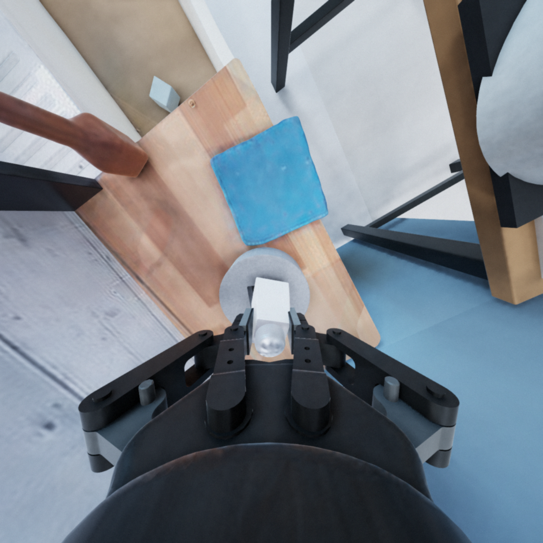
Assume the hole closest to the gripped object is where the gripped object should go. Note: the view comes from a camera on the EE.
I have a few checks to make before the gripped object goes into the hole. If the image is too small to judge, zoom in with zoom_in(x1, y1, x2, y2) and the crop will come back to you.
zoom_in(200, 240, 330, 370)
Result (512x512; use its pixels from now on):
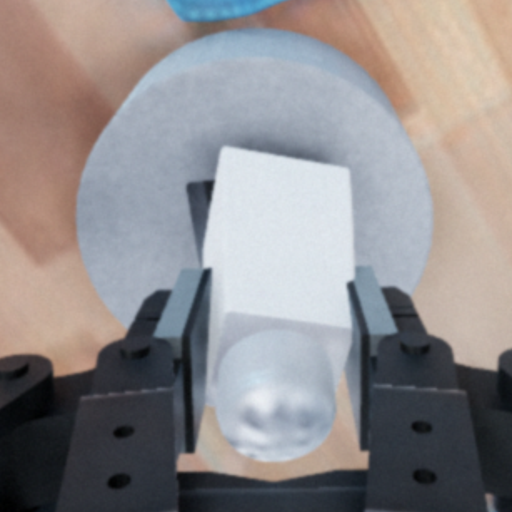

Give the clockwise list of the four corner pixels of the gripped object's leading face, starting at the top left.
(221, 144), (350, 166), (321, 271), (202, 252)

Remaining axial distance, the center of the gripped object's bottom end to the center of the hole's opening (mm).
10.0 mm

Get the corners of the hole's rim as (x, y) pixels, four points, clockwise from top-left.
(185, 182), (309, 169), (321, 279), (204, 291)

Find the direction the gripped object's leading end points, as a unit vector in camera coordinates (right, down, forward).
[-0.01, -0.43, 0.90]

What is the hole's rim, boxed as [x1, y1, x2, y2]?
[185, 169, 321, 291]

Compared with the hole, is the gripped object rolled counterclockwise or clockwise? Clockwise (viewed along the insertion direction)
Clockwise

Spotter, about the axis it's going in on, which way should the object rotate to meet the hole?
Counterclockwise

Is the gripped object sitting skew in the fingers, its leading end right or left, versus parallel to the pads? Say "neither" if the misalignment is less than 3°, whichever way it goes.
neither

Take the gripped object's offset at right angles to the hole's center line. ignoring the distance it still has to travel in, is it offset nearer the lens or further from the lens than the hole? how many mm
nearer the lens, 12.0 mm

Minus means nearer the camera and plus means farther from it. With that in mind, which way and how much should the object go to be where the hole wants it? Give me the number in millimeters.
+12.0 mm

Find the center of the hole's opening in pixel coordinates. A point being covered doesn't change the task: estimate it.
(254, 232)

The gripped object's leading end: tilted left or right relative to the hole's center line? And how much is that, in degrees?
1° left

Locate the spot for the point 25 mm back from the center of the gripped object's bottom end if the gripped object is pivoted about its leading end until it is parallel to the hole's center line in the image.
(273, 257)

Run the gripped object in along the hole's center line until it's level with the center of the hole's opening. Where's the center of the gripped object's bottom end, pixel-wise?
(274, 195)

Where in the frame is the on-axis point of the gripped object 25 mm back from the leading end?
(274, 267)

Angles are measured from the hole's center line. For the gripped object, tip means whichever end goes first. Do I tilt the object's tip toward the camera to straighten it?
No.

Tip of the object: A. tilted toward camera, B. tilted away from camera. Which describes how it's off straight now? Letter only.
A

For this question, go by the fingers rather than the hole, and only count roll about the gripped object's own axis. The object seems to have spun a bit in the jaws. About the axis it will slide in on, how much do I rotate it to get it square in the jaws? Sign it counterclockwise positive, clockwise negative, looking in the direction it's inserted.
12°

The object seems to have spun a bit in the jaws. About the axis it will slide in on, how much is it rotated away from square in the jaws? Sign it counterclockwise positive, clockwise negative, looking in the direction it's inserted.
-12°

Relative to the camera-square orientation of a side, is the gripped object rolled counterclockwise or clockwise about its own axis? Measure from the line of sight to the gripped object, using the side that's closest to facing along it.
Clockwise

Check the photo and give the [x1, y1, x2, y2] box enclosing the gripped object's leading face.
[202, 144, 350, 271]

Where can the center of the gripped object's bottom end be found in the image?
(274, 210)
